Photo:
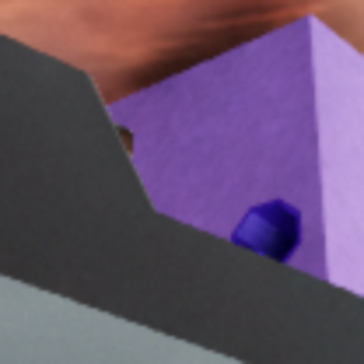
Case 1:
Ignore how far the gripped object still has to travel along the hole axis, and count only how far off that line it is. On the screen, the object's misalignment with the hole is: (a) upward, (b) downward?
(b) downward

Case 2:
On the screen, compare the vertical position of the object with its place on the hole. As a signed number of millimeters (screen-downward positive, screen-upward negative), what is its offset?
+2.3 mm

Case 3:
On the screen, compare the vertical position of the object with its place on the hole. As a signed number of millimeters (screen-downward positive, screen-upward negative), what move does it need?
-2.3 mm

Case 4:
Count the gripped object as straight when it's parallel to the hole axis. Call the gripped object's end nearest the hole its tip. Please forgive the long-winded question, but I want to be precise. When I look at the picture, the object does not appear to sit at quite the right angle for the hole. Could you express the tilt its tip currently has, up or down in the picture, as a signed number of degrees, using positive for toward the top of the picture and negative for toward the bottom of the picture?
+8.0°
